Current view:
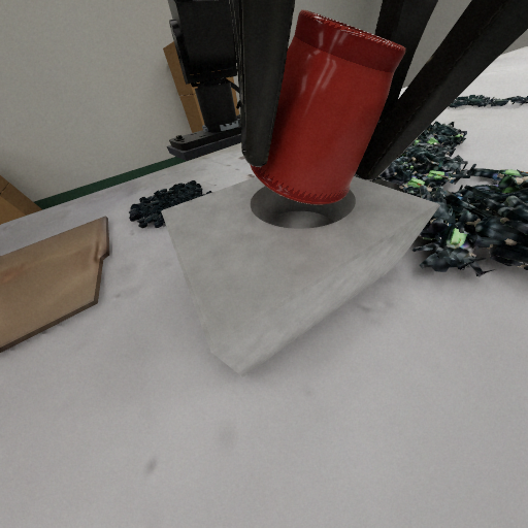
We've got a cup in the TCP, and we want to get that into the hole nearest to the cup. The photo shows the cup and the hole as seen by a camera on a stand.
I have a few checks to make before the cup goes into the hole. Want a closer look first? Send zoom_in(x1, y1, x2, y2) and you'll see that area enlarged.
zoom_in(130, 0, 440, 310)
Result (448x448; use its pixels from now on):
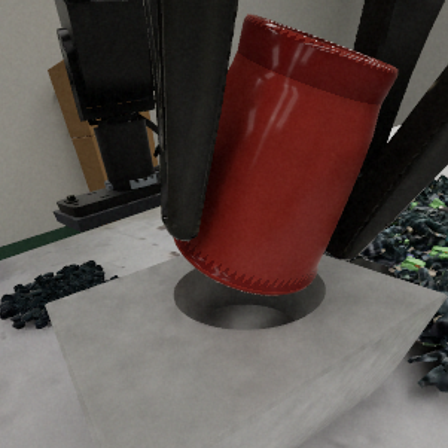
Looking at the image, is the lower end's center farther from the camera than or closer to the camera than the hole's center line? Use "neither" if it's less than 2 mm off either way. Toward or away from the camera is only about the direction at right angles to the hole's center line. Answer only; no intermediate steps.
neither
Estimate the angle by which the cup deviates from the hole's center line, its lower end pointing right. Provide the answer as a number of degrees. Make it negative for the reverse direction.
-19
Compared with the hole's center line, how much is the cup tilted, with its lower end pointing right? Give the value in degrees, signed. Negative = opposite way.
-19
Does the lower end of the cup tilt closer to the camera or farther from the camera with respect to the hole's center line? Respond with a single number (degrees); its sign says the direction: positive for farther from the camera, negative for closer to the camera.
+8
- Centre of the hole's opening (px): (245, 285)
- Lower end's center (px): (245, 246)
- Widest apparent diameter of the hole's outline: 152 px
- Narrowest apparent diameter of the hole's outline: 74 px
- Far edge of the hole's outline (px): (246, 255)
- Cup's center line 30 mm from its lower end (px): (315, 60)
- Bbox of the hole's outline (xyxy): [173, 255, 325, 330]
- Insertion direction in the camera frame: [0.11, 0.66, 0.74]
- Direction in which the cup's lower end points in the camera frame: [-0.19, 0.51, 0.84]
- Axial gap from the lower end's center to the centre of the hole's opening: 11 mm
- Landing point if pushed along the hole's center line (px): (243, 284)
